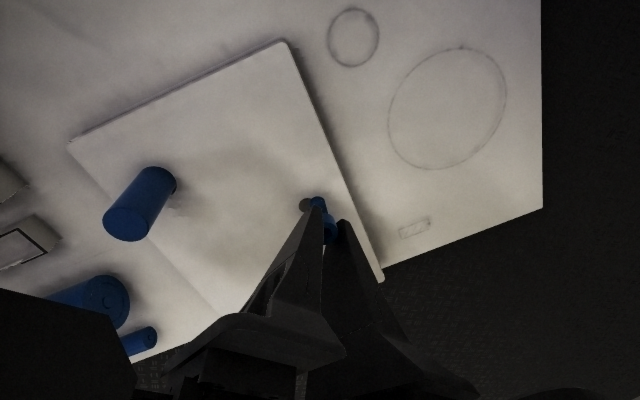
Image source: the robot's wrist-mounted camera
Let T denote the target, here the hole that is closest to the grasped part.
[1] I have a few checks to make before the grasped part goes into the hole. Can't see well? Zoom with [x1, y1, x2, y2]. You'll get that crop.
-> [270, 160, 370, 260]
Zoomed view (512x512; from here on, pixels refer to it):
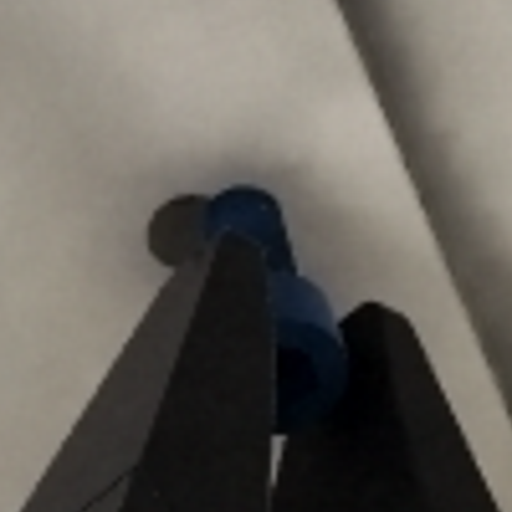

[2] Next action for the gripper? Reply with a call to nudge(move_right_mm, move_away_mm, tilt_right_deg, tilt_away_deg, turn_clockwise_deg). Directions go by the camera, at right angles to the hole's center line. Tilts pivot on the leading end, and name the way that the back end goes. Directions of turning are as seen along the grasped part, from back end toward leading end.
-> nudge(-5.3, 1.7, 0, 1, 0)
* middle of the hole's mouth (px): (191, 234)
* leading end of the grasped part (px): (241, 217)
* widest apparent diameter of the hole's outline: 88 px
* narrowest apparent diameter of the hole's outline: 74 px
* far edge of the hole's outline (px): (198, 270)
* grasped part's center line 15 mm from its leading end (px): (259, 297)
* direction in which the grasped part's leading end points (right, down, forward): [-0.12, -0.49, 0.86]
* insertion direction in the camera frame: [-0.12, -0.51, 0.85]
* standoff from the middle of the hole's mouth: 1.3 mm
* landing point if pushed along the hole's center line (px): (240, 211)
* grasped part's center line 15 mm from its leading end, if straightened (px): (259, 301)
